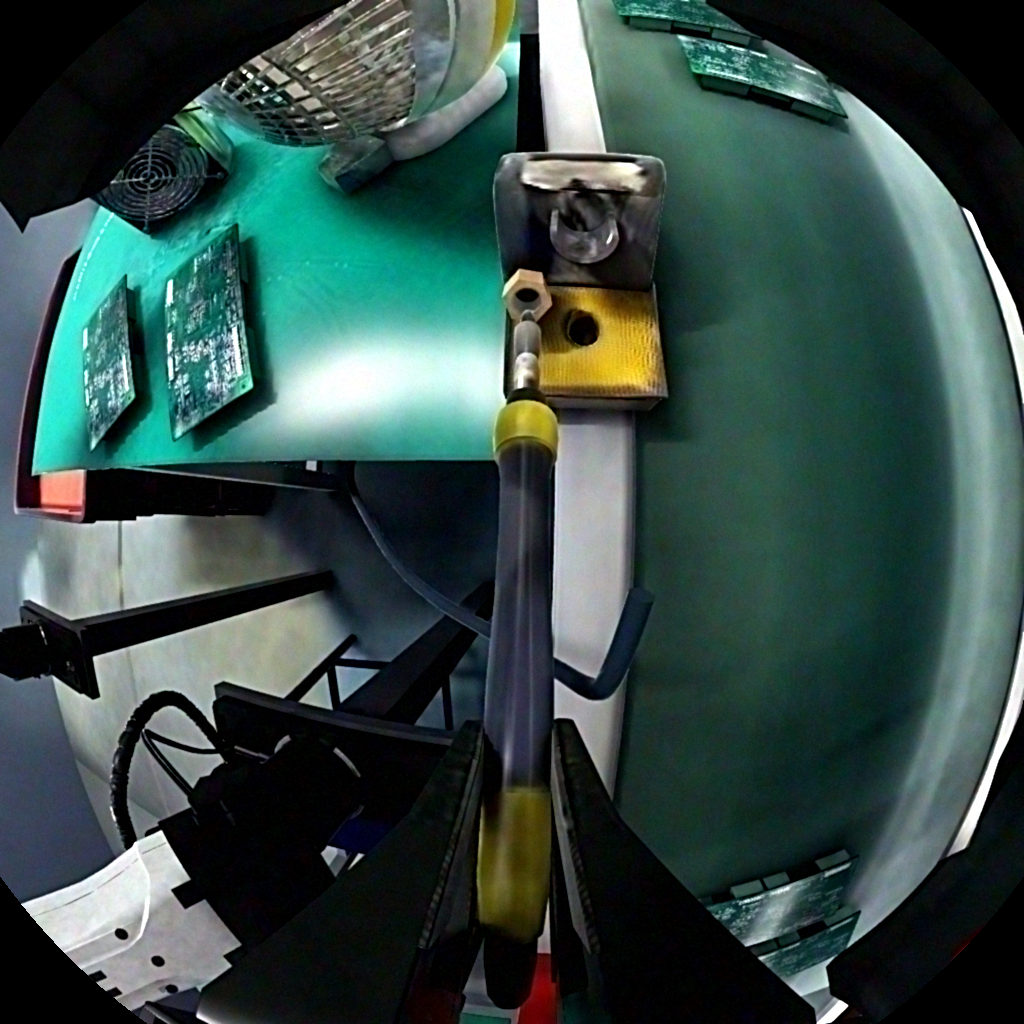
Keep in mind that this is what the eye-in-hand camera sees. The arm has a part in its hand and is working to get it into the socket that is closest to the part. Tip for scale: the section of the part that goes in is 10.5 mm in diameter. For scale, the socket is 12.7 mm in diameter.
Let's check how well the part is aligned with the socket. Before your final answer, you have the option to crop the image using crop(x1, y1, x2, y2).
crop(460, 260, 570, 370)
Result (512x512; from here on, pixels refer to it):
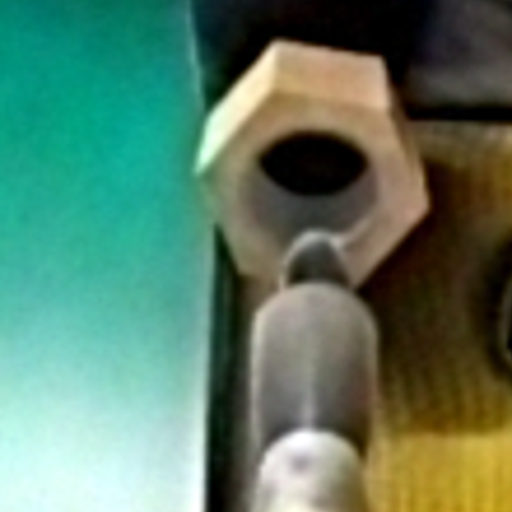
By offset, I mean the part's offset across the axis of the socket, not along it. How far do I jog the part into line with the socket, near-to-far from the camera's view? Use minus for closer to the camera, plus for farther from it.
-3 mm
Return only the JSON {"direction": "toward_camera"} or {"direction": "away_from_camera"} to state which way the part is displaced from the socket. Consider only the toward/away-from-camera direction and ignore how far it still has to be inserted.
{"direction": "away_from_camera"}
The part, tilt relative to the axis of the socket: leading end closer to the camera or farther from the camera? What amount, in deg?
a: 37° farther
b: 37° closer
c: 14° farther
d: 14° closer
d
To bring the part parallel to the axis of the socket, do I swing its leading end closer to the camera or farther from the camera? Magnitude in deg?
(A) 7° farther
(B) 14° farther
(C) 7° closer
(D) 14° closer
B
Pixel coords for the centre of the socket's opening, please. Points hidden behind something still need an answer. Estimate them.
(312, 191)
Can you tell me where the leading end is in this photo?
(316, 238)
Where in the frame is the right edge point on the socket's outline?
(379, 193)
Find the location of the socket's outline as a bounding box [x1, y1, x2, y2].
[246, 129, 379, 252]
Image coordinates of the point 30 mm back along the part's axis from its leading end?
(313, 421)
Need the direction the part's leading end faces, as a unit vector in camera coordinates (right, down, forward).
[0.03, -0.84, 0.54]
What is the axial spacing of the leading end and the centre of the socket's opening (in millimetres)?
8 mm
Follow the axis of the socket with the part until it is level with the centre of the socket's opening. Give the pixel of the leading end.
(316, 216)
